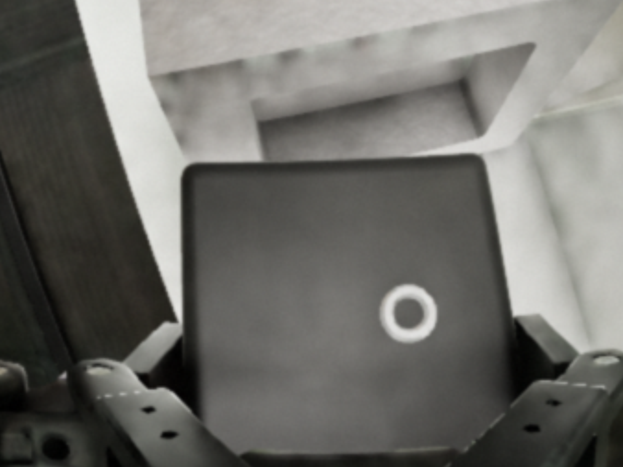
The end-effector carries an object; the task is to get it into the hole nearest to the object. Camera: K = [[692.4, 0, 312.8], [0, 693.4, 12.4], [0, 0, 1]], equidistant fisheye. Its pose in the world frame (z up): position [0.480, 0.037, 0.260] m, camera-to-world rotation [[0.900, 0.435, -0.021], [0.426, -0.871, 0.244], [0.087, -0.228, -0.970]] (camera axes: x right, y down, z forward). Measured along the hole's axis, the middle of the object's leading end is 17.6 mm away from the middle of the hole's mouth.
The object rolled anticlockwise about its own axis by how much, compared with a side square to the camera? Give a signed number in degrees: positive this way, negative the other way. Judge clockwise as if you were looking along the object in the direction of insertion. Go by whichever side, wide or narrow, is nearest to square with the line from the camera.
-11

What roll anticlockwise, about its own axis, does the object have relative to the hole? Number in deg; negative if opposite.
-8

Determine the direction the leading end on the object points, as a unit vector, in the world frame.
[-0.46, 0.82, -0.35]

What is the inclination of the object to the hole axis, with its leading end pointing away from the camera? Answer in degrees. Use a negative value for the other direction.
4

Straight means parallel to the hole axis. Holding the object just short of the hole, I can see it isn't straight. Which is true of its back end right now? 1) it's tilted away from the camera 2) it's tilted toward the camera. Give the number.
2

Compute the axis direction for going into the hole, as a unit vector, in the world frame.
[-0.58, 0.76, -0.30]

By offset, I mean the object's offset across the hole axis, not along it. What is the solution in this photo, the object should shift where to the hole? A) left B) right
B

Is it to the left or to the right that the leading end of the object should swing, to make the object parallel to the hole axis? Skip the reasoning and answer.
Left

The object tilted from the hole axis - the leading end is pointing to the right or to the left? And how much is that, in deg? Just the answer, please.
7° right
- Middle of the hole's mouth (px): (387, 123)
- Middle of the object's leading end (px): (323, 202)
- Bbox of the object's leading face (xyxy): [184, 147, 495, 238]
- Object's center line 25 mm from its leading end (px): (332, 289)
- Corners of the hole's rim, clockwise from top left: (245, 100), (549, 37), (481, 137), (260, 187)
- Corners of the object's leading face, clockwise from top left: (184, 158), (495, 147), (416, 228), (188, 238)
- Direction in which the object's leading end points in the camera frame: [-0.09, -0.83, 0.55]
